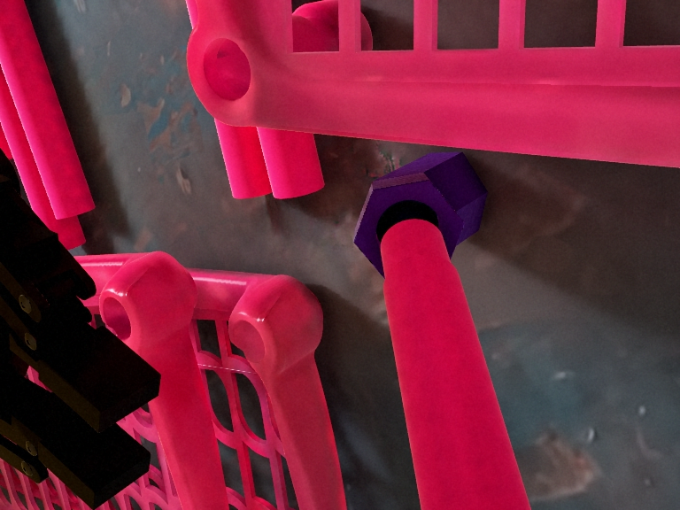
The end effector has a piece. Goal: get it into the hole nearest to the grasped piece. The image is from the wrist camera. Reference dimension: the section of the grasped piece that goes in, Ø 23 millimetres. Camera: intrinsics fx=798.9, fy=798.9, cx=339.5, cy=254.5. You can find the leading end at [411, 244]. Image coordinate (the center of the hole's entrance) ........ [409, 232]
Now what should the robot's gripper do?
Tilt the piece's tail end 5° left and 25° up in the image, pivoting on its leading end. Shift the piece 0.6 mm left and 3.0 mm up in the image. Then slide it straight in.

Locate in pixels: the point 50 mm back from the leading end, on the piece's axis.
[433, 336]

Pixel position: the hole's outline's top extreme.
[409, 199]

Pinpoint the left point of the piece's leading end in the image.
[380, 246]

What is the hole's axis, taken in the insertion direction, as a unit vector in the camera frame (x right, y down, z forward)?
[0.03, -0.19, 0.98]

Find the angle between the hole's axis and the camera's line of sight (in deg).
10°

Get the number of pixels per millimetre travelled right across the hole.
2.7

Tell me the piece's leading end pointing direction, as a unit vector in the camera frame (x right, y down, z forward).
[-0.06, -0.58, 0.82]

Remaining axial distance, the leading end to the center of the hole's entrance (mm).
Hard to tell when looking along the axis: about 0 to 29 mm. A look from the side would settle it.

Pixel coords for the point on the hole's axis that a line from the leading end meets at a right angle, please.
[410, 236]

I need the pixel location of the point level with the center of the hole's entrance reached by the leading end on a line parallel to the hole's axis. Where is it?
[410, 241]

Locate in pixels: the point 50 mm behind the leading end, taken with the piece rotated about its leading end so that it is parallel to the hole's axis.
[420, 273]
